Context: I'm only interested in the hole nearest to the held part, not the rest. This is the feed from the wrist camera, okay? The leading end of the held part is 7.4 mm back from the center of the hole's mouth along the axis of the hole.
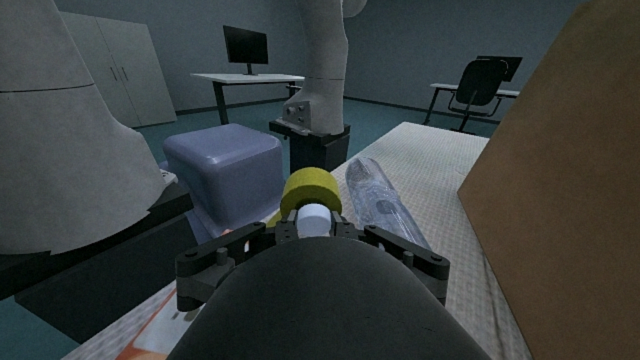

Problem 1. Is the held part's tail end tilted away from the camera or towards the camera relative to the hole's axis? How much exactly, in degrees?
7° away
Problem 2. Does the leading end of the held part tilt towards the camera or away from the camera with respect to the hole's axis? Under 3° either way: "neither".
Towards
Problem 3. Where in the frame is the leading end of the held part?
(314,214)
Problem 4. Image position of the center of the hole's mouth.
(311,210)
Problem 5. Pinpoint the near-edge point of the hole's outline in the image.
(311,197)
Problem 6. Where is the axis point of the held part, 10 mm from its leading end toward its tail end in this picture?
(314,222)
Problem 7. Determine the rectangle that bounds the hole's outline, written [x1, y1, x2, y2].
[294, 197, 327, 222]
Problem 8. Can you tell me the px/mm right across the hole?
1.0
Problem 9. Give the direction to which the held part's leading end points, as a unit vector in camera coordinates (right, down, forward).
[-0.02, -0.63, 0.78]
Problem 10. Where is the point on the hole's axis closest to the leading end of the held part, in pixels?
(310,215)
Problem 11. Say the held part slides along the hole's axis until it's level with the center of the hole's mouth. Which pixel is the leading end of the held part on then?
(314,209)
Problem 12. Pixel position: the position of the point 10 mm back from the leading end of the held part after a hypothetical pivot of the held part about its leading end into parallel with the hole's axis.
(313,221)
